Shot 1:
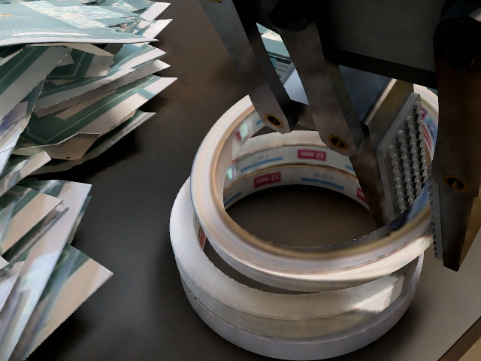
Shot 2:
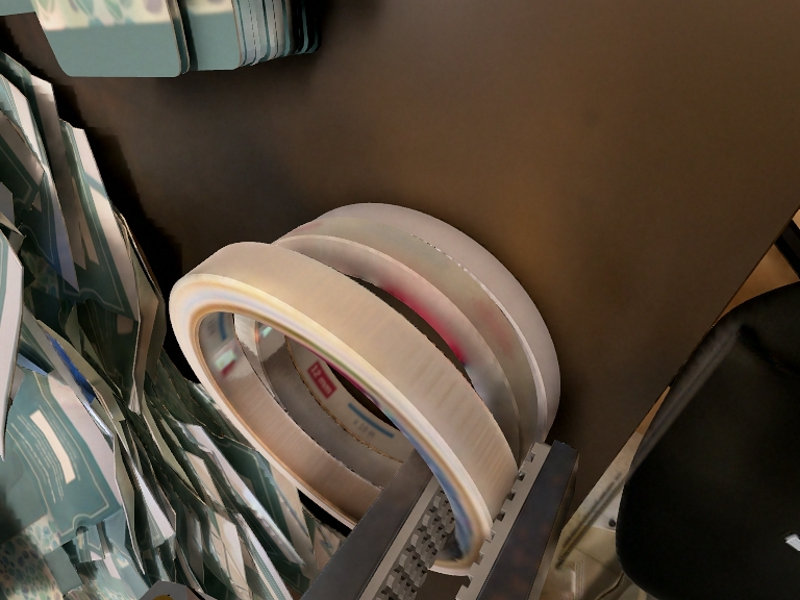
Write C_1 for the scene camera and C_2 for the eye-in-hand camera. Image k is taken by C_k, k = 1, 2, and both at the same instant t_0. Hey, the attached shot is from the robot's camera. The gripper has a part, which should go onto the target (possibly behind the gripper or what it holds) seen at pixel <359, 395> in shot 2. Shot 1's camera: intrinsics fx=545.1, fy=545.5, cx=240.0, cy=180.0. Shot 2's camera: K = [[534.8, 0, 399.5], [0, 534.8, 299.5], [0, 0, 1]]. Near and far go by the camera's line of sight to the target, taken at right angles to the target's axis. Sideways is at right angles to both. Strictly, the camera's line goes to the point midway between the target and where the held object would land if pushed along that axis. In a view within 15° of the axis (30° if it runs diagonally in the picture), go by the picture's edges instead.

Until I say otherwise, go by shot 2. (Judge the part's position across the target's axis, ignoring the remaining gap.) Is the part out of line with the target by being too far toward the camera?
Yes

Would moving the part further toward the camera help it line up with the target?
No

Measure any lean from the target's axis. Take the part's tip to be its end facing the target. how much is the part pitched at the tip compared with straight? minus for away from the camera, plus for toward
+11°

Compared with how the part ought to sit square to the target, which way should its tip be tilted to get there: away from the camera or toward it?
Away from the camera
